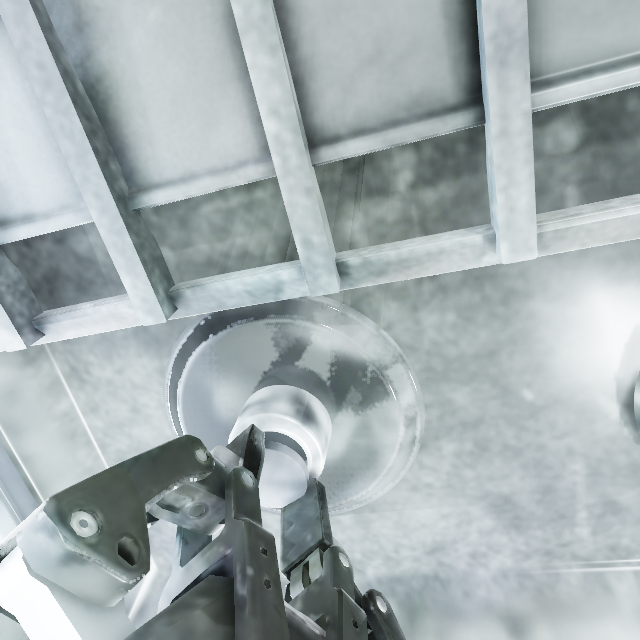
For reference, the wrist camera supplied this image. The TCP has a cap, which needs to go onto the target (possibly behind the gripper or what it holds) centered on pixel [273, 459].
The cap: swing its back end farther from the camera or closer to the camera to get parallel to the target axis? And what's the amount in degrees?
3° closer

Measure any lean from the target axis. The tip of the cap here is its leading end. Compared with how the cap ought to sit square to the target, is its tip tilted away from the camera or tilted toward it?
Toward it

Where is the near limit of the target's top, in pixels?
(283, 431)

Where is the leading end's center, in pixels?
(270, 469)

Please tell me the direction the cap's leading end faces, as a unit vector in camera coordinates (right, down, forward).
[0.14, -0.43, 0.89]

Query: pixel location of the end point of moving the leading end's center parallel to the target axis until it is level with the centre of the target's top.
(272, 466)

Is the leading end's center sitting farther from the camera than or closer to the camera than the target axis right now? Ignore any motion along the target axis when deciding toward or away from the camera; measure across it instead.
farther

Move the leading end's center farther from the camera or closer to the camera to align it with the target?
closer
